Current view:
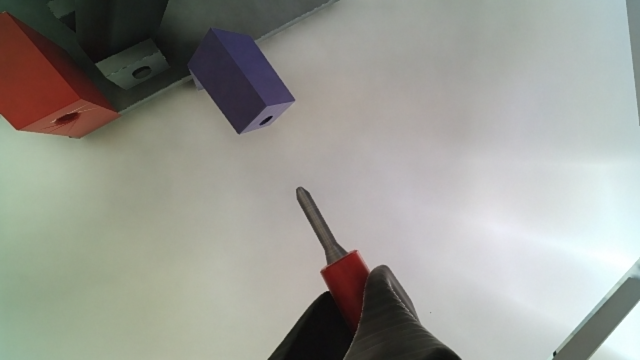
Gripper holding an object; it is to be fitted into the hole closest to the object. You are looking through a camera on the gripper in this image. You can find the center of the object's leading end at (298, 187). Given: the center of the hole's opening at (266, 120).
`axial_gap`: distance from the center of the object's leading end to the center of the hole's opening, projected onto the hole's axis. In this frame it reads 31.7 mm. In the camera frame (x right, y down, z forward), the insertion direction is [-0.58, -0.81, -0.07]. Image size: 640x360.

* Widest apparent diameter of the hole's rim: 16 px
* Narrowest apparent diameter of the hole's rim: 4 px
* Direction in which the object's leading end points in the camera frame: [-0.49, -0.84, 0.23]
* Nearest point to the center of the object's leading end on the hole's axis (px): (308, 179)
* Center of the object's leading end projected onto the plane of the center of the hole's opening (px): (253, 125)
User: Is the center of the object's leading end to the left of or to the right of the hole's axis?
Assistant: Left
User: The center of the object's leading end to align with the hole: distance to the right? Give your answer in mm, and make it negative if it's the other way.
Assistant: +6
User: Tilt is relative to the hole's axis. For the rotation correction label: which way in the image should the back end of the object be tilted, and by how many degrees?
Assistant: Right, 7°
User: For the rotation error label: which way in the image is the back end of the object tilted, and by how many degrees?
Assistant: Left, 7°
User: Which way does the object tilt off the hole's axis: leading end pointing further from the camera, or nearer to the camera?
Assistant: Further
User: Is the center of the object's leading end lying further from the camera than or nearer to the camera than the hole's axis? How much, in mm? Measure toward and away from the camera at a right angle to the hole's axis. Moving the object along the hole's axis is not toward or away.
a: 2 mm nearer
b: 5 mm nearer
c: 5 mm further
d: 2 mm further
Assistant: b
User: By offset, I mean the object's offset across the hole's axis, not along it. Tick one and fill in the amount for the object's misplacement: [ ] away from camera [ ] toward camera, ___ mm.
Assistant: Toward camera, 5 mm
